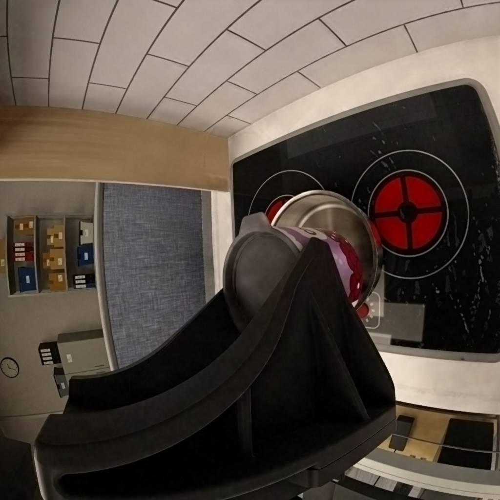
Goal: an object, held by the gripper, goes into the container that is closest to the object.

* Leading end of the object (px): (318, 276)
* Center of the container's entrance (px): (312, 258)
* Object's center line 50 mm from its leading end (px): (265, 288)
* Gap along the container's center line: 9.9 mm
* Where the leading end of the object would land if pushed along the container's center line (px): (326, 274)
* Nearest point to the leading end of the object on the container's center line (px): (304, 259)
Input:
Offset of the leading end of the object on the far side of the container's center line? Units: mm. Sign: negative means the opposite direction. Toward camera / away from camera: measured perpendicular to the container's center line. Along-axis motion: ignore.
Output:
-9.6
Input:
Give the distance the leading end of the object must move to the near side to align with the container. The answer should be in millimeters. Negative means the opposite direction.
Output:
-9.6
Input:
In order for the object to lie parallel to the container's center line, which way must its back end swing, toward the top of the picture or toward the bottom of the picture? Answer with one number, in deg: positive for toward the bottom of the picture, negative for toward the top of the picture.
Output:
0
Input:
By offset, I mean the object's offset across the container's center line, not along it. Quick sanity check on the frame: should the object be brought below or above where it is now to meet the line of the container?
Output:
Above
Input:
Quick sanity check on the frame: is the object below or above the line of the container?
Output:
Below
